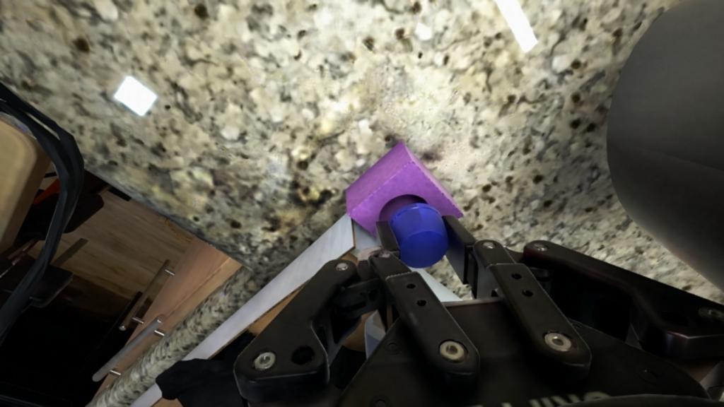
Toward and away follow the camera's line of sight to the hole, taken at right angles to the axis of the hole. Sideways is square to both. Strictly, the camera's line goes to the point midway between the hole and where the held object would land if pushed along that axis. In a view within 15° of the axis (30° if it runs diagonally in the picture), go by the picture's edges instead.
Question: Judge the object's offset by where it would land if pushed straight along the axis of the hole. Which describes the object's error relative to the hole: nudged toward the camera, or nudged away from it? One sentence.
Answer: It's nudged toward the camera.

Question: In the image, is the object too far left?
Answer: No

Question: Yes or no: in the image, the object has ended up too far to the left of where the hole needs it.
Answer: No
